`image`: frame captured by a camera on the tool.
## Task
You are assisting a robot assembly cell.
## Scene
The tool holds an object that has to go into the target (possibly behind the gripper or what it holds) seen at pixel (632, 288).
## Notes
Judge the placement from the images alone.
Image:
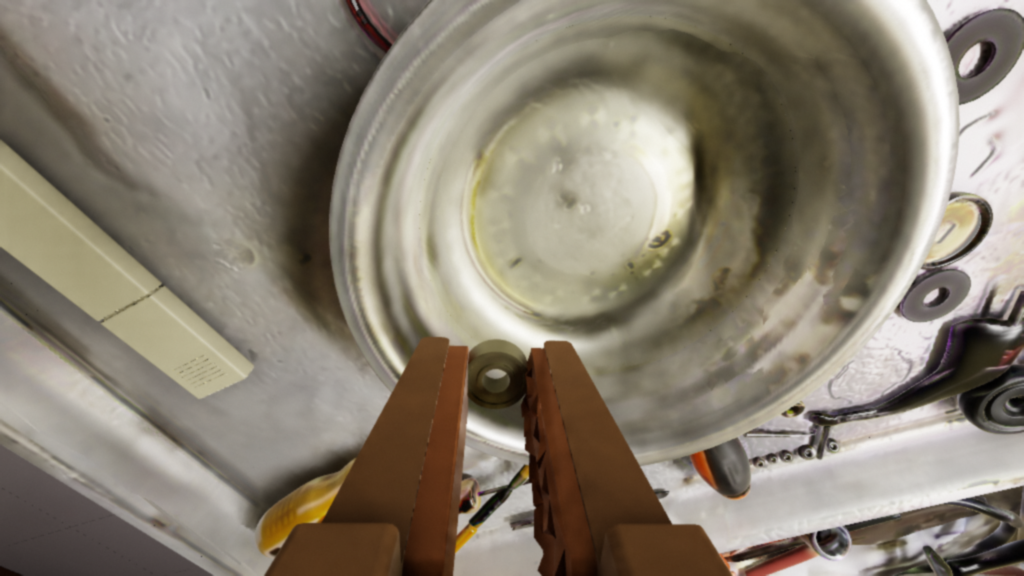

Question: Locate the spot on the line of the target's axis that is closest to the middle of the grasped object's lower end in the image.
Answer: [692, 393]
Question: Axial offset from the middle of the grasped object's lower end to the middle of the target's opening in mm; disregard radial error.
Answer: 34.0 mm
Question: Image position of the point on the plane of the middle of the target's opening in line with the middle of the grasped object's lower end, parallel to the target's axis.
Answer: [494, 265]
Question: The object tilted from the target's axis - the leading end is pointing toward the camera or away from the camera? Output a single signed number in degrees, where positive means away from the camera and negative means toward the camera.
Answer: 10
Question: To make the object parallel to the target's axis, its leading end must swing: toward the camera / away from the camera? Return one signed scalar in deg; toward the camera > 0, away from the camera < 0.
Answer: 10
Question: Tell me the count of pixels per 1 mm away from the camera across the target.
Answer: 3.4
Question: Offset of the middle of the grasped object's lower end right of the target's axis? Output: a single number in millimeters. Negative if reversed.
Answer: -29.0
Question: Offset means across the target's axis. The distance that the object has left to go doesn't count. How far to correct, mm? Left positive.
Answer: -29.0 mm
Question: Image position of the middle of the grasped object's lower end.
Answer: [495, 367]
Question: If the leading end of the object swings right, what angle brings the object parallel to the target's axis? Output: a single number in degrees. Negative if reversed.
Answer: 4
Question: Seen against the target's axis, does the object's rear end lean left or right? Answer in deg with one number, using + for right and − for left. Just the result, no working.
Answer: 4
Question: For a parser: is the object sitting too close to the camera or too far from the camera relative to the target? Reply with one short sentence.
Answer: It is too close to the camera.
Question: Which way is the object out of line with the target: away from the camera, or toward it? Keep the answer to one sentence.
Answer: It is out of line toward the camera.
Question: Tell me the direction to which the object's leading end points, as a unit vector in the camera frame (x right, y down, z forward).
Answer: [-0.04, -0.35, 0.94]
